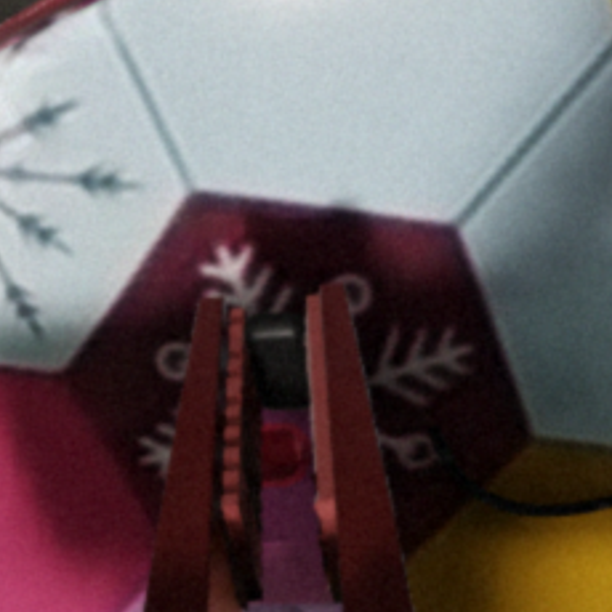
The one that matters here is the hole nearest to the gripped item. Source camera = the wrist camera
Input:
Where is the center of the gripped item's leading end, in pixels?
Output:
(288, 402)
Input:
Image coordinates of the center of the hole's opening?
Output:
(260, 455)
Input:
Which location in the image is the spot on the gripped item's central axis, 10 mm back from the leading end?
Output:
(281, 361)
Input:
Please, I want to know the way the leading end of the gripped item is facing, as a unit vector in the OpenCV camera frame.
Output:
[0.12, 0.63, 0.77]
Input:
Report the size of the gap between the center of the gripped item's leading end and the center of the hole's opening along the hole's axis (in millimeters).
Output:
11 mm
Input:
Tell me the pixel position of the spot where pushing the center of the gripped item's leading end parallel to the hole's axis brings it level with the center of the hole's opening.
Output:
(302, 436)
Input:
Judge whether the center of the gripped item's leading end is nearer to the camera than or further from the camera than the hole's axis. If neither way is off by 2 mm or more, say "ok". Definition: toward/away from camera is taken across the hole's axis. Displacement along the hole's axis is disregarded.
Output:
ok
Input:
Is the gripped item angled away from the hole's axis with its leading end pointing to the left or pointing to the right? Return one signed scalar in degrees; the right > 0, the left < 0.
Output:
-7.1
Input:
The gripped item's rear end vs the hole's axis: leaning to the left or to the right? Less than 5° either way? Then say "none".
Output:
Right
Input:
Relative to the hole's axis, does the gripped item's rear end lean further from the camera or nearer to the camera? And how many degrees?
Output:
Further, 2.4°
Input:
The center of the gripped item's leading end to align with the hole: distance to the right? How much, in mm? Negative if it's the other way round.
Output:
-8
